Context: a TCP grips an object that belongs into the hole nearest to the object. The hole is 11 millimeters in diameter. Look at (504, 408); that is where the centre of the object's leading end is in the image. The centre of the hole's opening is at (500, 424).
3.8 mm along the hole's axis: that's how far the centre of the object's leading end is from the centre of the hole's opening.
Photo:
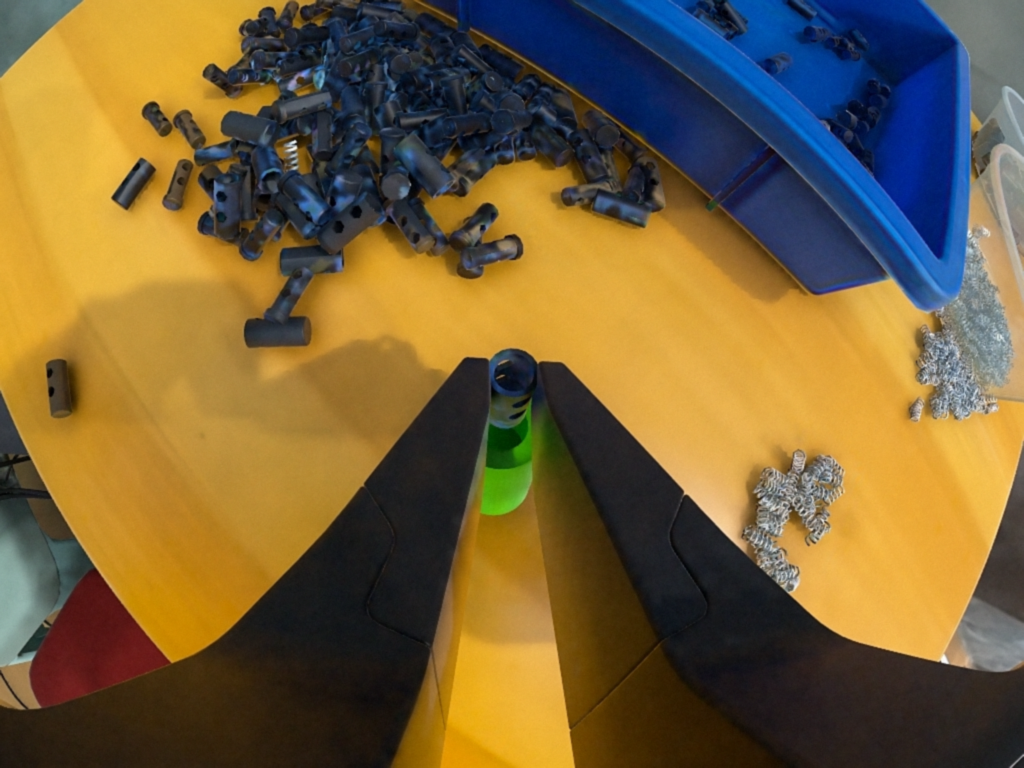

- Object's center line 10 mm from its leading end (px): (509, 390)
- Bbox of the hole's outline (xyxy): [473, 400, 528, 450]
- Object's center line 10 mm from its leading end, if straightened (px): (508, 381)
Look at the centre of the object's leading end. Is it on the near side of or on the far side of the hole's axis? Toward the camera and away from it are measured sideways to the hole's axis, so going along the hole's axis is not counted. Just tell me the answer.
Far side
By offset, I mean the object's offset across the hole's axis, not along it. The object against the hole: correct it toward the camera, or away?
toward the camera
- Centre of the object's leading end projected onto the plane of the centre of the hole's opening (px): (503, 417)
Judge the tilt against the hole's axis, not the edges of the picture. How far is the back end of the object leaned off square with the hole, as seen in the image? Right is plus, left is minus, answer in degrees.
2°
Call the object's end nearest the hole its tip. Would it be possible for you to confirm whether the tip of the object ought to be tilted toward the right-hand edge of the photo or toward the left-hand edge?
It ought to be tilted toward the right-hand edge.
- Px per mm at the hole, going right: 5.0
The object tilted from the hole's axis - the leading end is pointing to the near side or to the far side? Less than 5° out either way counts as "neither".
Far side
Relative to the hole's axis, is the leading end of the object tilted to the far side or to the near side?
Far side
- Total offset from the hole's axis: 1.9 mm
